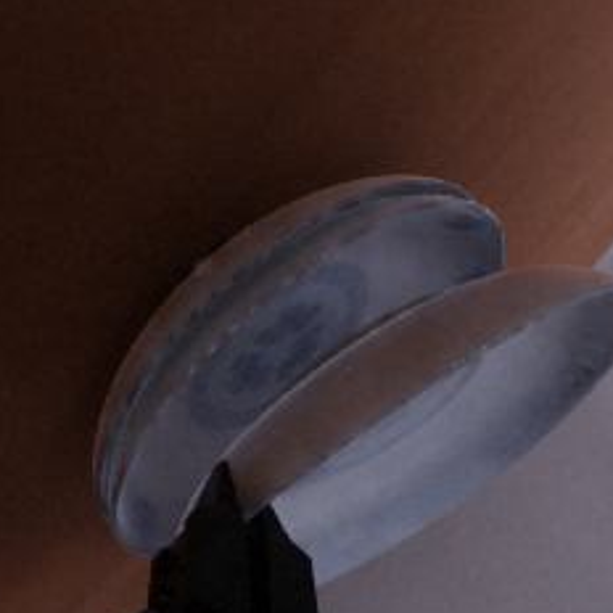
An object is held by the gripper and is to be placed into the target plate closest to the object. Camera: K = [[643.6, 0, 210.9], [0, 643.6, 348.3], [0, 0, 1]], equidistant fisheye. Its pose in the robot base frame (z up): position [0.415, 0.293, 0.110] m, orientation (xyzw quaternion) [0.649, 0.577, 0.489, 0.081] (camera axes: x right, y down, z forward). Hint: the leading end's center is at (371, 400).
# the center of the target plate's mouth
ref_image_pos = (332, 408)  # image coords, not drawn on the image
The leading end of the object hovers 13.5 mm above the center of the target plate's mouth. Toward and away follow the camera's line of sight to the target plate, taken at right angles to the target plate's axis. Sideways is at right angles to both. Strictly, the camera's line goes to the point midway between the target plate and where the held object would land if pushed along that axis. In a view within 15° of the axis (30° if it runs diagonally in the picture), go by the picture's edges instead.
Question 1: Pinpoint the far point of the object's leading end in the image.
(396, 434)
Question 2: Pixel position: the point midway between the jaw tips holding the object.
(232, 463)
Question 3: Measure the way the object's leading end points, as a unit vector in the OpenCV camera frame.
[-0.43, -0.75, 0.51]
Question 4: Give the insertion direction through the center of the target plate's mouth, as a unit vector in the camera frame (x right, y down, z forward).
[-0.54, -0.67, 0.51]
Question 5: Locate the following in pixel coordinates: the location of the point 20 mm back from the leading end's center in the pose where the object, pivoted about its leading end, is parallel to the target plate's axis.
(405, 438)
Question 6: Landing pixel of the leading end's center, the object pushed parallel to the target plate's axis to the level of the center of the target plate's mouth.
(349, 375)
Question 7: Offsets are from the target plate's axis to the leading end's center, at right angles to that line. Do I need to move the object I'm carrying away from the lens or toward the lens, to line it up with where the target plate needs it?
I need to move it away from the lens.
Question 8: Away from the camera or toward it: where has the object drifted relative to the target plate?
Toward it
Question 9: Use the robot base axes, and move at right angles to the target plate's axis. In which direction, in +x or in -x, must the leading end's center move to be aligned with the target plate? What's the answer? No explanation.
+x
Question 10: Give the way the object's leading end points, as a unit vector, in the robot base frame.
[-0.07, 0.12, -0.99]
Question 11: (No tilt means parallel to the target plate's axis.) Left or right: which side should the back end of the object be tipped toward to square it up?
Right
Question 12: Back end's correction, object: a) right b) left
a
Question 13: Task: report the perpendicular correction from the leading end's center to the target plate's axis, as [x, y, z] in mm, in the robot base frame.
[20.2, -1.2, 0.0]
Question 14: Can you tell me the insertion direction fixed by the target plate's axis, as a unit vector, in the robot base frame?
[0.00, 0.00, -1.00]
